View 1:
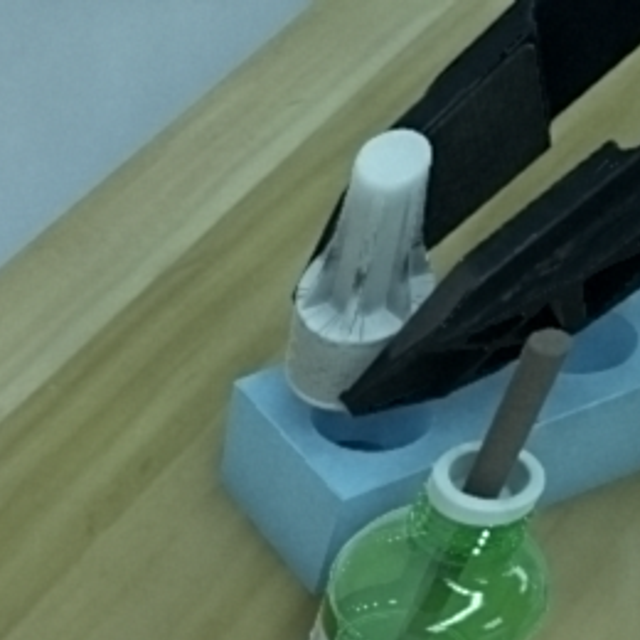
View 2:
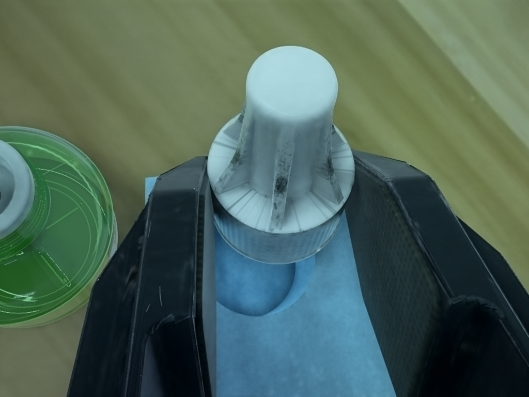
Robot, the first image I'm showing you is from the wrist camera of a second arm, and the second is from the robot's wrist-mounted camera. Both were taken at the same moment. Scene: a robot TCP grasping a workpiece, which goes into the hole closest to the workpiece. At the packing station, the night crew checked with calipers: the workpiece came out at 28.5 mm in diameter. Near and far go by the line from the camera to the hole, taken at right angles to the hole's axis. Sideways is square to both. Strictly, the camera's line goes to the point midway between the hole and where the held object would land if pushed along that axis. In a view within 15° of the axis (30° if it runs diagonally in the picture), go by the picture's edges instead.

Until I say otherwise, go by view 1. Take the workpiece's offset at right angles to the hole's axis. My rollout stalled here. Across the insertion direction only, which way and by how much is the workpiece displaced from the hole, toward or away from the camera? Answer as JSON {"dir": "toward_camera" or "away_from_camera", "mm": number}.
{"dir": "toward_camera", "mm": 3.2}
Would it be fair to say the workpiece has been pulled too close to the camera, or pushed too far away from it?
pulled
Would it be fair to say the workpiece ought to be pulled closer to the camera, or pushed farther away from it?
pushed
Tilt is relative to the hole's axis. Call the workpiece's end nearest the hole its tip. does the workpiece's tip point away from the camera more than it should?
yes
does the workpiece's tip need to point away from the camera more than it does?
no
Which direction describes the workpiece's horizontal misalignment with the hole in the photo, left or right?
Left
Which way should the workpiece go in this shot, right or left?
It should go right.
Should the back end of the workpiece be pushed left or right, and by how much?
Right, 2°
